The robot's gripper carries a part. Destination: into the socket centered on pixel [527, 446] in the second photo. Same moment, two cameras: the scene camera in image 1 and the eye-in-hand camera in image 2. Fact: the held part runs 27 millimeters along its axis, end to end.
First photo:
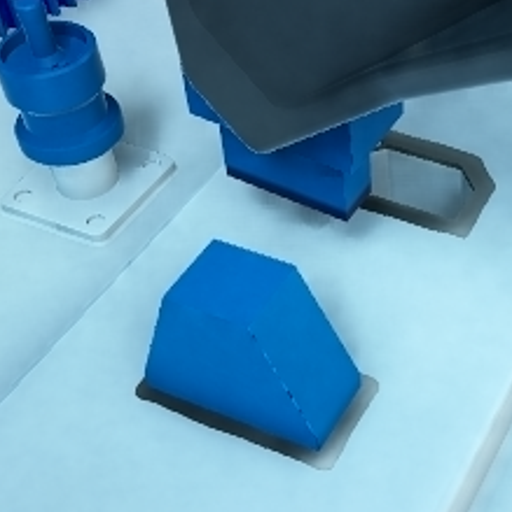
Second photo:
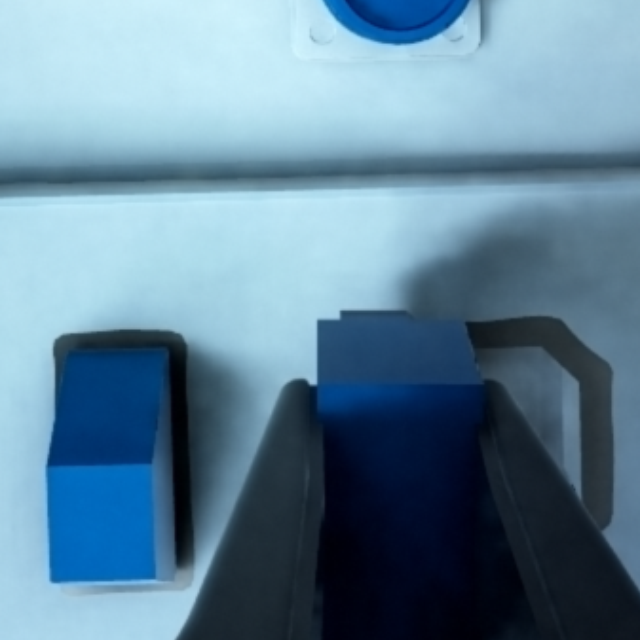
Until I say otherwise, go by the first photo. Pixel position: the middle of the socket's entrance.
(406, 176)

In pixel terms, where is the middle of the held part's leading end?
(303, 178)

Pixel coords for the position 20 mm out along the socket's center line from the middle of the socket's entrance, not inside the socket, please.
(398, 53)

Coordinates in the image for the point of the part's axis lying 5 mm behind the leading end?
(300, 147)

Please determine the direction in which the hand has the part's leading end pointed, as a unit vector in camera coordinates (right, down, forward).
[-0.08, 0.71, 0.70]

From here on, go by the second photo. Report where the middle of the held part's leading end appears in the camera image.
(384, 403)

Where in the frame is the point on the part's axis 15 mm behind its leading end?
(392, 466)

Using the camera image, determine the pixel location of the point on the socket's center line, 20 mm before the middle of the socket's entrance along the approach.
(561, 518)

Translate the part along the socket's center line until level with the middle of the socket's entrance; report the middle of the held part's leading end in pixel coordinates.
(379, 378)

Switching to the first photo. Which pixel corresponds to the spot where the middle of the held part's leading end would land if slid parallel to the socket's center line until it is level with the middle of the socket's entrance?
(311, 228)

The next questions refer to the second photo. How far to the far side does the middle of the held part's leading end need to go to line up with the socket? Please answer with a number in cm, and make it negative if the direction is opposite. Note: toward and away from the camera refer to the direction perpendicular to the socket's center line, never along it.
1.03

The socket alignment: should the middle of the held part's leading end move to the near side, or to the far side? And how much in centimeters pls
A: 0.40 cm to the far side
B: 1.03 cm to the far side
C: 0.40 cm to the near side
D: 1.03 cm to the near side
B

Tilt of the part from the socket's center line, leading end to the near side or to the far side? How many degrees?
4° to the near side

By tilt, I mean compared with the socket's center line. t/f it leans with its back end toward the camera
false

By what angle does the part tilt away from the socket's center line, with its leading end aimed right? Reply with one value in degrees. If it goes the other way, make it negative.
2

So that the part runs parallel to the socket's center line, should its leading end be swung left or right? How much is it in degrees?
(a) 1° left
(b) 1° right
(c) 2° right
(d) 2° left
d
